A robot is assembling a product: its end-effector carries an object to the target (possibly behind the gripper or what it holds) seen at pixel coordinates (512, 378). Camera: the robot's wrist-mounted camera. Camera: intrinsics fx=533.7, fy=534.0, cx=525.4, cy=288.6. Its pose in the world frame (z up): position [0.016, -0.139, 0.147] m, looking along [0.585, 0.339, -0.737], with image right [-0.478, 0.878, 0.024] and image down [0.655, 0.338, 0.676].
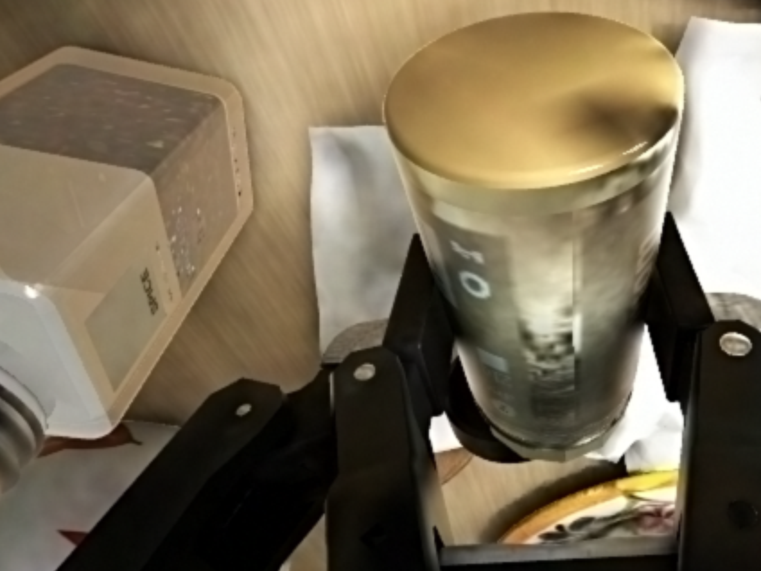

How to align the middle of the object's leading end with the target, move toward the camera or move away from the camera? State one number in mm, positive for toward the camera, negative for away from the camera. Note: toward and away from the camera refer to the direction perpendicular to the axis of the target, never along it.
-19

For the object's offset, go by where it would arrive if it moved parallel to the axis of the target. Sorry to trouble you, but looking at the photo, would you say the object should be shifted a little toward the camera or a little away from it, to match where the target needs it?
away

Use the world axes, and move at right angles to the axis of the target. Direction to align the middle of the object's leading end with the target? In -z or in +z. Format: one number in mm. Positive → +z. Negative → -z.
-17

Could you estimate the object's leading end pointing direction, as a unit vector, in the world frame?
[0.83, 0.54, -0.15]

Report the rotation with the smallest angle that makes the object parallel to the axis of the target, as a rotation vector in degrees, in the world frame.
[7, -10, 4]

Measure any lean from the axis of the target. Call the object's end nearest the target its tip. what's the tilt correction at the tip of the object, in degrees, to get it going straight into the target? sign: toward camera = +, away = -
+13°

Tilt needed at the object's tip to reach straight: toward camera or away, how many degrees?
Toward, 13°

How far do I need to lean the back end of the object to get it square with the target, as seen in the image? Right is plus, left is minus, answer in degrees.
-2°

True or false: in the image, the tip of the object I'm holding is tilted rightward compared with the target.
False
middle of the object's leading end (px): (553, 391)
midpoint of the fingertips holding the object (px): (542, 250)
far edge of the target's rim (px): (504, 334)
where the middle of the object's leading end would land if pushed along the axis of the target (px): (557, 413)
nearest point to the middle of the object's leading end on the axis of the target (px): (507, 357)
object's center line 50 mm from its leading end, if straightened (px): (529, 259)
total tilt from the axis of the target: 13°
